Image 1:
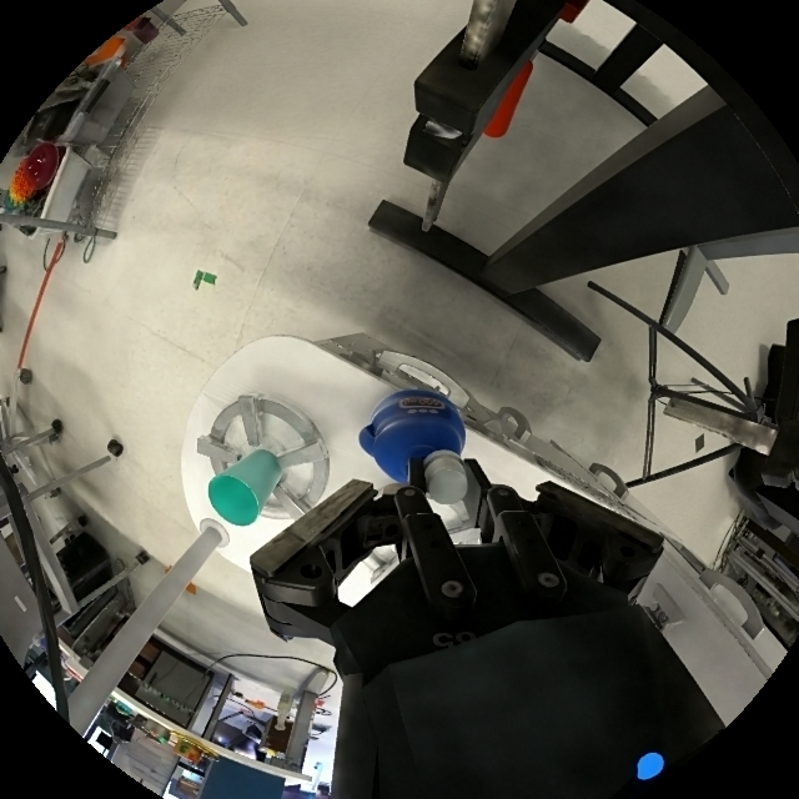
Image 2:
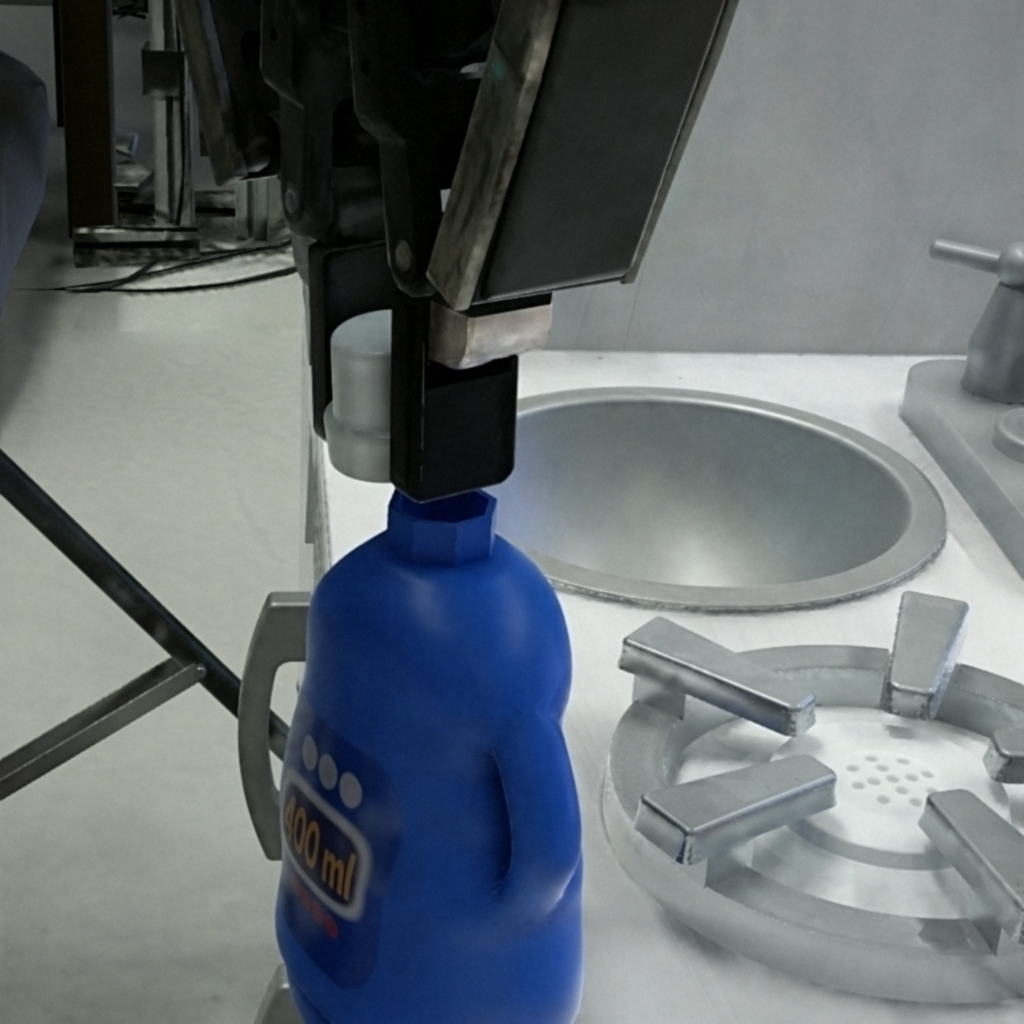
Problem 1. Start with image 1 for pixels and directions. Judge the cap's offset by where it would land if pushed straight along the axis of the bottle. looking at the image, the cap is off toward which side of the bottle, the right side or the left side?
the right side
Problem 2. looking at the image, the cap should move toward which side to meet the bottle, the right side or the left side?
the left side
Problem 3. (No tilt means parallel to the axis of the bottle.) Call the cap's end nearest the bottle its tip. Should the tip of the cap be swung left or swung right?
It should be swung right.
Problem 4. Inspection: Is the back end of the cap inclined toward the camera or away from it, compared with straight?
The back end is inclined 8.4° toward the camera.
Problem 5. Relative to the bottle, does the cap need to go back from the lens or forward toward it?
Back from the lens, 0.9 mm.
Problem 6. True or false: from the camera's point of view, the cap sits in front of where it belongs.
True
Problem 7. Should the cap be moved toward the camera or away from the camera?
away from the camera
